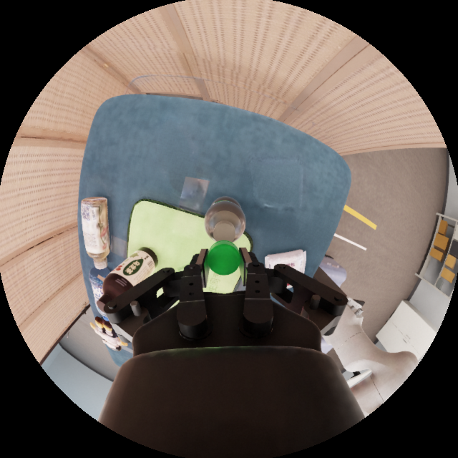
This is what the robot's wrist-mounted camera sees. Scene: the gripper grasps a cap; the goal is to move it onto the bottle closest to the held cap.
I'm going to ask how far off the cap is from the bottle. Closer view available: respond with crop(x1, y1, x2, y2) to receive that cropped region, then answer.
crop(170, 190, 270, 290)
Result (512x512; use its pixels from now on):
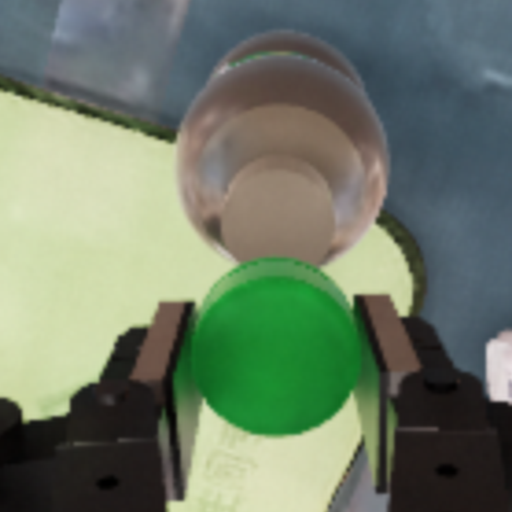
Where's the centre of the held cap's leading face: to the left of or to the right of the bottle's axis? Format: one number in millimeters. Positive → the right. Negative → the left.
1
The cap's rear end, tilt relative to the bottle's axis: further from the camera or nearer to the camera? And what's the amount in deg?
9° nearer
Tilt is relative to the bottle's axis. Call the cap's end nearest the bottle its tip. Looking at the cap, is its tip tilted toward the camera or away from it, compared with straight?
away
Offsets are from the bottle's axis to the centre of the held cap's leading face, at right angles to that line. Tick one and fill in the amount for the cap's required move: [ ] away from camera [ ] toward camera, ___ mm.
Toward camera, 11 mm
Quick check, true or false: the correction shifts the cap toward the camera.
True
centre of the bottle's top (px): (277, 226)
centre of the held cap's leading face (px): (275, 333)
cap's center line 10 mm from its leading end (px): (276, 349)
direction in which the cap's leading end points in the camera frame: [-0.03, -0.13, 0.99]
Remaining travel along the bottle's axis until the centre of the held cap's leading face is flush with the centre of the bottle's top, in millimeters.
Hard to tell from this far: roughly 24 to 43 mm. A closer look would settle it.
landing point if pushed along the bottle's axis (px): (278, 274)
